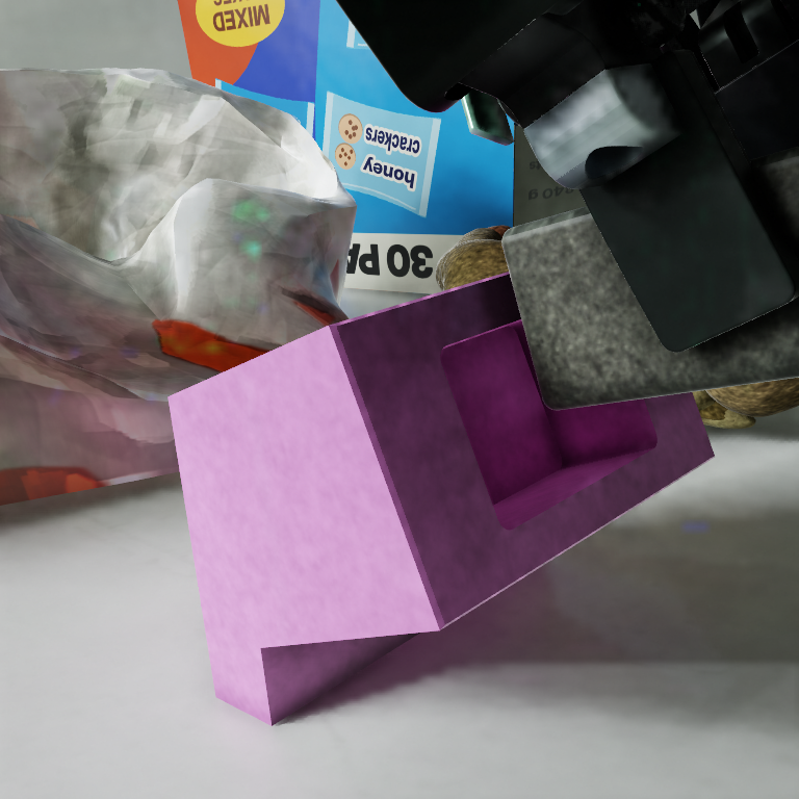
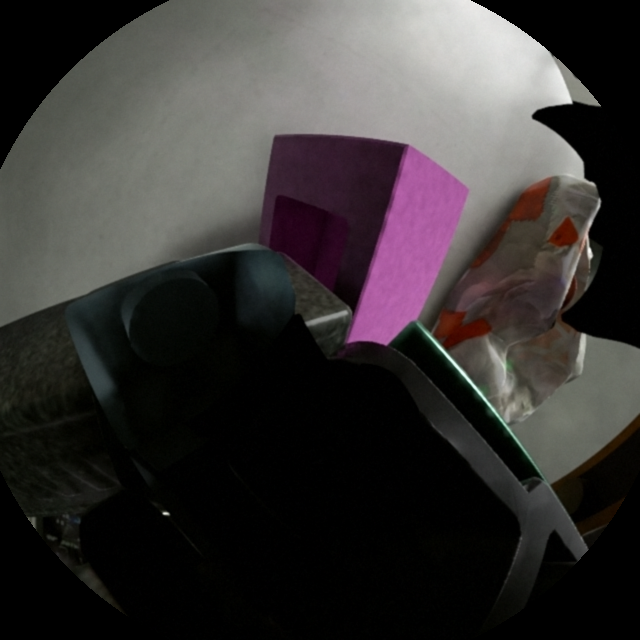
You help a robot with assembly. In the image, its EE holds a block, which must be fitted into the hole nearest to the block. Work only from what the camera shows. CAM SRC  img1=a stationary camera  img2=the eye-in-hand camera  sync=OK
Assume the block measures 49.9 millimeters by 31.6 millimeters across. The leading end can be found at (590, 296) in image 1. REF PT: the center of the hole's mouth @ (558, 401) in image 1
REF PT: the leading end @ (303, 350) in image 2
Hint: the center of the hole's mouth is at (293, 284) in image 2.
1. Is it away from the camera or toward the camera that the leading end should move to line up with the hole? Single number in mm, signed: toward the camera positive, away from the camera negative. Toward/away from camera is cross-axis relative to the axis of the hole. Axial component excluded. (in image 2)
-3
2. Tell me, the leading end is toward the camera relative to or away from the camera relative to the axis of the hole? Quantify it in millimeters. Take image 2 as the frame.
3 mm toward
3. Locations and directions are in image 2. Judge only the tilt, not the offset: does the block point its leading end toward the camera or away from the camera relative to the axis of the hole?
toward
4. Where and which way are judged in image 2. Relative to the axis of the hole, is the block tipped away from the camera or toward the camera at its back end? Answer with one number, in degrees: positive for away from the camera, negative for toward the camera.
8
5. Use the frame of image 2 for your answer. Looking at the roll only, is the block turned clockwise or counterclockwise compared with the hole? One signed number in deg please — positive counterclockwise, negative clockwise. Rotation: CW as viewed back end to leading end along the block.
1
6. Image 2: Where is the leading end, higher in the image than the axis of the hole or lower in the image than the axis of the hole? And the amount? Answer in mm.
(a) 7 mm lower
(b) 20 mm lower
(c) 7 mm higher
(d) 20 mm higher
b
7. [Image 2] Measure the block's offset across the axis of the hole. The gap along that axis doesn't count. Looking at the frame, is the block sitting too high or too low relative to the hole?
Too low
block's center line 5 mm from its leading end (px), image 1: (614, 290)
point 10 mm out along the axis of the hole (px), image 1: (602, 388)
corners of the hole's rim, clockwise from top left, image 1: (436, 349), (604, 289), (660, 444), (503, 534)
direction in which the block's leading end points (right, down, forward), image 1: [-0.73, 0.12, 0.67]
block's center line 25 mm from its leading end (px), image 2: (220, 378)
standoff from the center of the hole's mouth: 6 mm
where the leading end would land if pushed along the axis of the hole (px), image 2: (318, 344)
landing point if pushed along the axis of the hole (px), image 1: (567, 304)
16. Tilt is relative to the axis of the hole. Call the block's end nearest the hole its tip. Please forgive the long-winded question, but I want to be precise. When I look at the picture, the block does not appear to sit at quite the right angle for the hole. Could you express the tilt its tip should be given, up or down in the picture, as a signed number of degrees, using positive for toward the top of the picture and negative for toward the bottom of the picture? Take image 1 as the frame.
-7°
